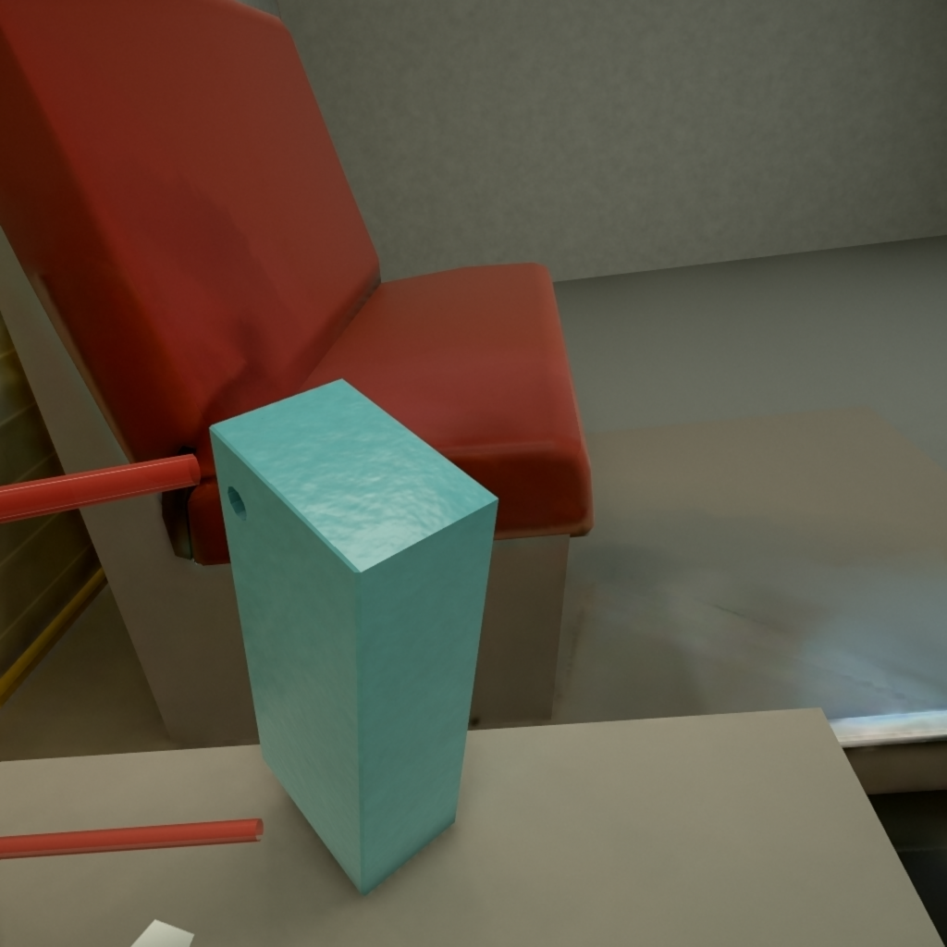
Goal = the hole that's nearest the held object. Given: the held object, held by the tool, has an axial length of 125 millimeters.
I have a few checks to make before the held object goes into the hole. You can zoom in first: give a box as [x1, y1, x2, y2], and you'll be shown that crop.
[0, 290, 320, 610]
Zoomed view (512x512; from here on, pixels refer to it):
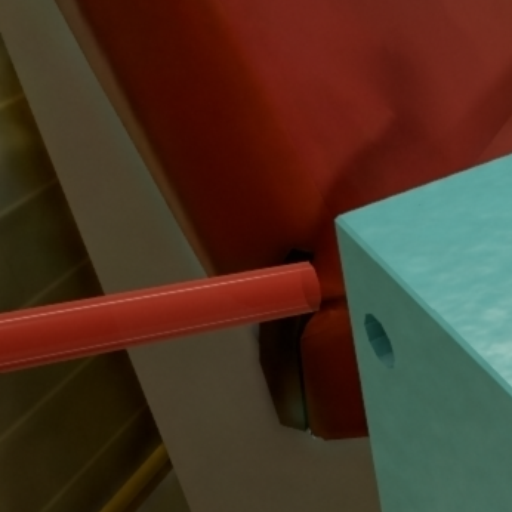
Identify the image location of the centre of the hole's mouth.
[379, 341]
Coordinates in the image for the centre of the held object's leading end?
[310, 286]
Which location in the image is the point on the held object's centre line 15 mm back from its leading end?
[160, 314]
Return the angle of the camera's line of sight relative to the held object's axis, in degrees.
71
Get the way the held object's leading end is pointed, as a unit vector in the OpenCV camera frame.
[0.76, -0.18, 0.62]
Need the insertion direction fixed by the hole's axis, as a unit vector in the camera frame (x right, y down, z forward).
[0.74, -0.37, 0.56]
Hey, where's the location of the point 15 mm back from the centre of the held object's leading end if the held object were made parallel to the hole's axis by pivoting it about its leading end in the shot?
[168, 341]
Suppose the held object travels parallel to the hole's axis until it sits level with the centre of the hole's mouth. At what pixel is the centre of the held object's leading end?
[362, 266]
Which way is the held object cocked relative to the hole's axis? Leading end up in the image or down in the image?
down
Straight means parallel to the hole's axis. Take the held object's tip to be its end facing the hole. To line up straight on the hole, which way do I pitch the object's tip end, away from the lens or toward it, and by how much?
Toward the lens, 4°
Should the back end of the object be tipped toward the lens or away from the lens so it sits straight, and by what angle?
Away from the lens, 4°
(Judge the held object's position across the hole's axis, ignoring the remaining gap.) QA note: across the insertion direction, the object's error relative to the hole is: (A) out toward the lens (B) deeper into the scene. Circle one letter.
A
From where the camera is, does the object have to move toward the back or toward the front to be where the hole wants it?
back
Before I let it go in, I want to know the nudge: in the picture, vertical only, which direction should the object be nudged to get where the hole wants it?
Down
